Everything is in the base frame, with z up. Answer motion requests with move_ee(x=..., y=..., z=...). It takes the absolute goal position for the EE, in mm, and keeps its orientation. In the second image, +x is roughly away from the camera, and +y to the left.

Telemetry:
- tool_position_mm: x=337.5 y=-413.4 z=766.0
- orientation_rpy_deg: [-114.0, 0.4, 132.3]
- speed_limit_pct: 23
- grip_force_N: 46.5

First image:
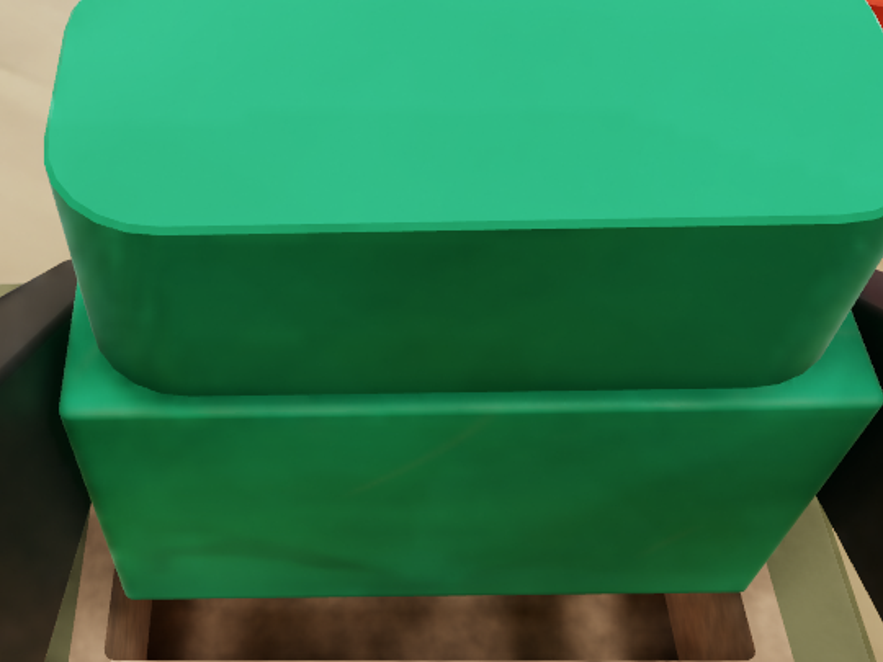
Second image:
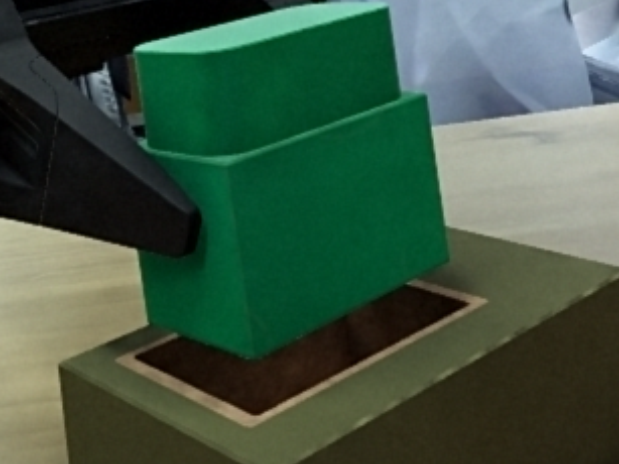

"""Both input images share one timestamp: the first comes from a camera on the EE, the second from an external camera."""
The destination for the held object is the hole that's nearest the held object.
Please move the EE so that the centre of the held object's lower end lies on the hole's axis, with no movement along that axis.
move_ee(x=338.3, y=-413.2, z=766.0)
